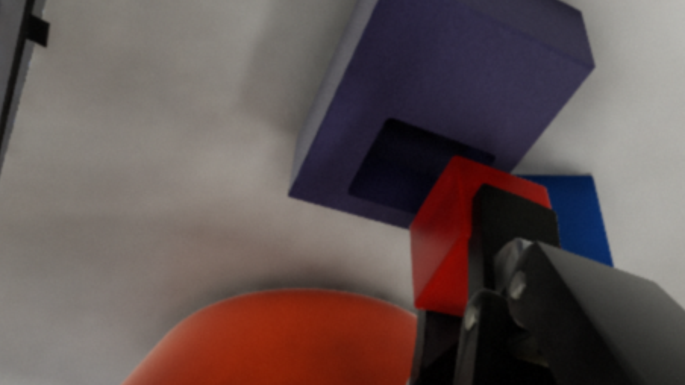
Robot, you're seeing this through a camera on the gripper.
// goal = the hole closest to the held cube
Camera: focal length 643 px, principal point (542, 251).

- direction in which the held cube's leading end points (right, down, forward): [-0.17, -0.74, 0.66]

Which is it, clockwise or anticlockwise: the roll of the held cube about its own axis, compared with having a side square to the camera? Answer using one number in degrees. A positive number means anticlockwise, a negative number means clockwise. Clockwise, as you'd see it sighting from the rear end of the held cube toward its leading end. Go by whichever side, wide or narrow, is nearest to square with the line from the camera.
-34
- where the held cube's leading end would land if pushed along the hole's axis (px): (475, 195)

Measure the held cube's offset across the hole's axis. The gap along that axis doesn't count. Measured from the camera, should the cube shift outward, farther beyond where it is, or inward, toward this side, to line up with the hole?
Inward
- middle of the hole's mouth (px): (420, 175)
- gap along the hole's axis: 4.3 mm

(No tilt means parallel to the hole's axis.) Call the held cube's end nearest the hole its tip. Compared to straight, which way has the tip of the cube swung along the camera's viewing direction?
Away from the camera

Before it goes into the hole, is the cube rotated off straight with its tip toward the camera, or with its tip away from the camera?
It's rotated with its tip away from the camera.

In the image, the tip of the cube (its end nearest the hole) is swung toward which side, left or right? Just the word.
left
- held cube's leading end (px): (476, 206)
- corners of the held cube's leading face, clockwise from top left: (453, 151), (547, 185), (496, 252), (406, 226)

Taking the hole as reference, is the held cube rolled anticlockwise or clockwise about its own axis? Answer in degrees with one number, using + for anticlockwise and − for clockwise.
-1

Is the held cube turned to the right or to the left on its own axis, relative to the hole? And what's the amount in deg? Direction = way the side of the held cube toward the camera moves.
1° right
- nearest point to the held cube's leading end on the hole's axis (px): (420, 186)

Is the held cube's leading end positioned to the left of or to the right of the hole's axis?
right

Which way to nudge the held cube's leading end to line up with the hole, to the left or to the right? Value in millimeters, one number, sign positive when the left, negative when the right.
15.3
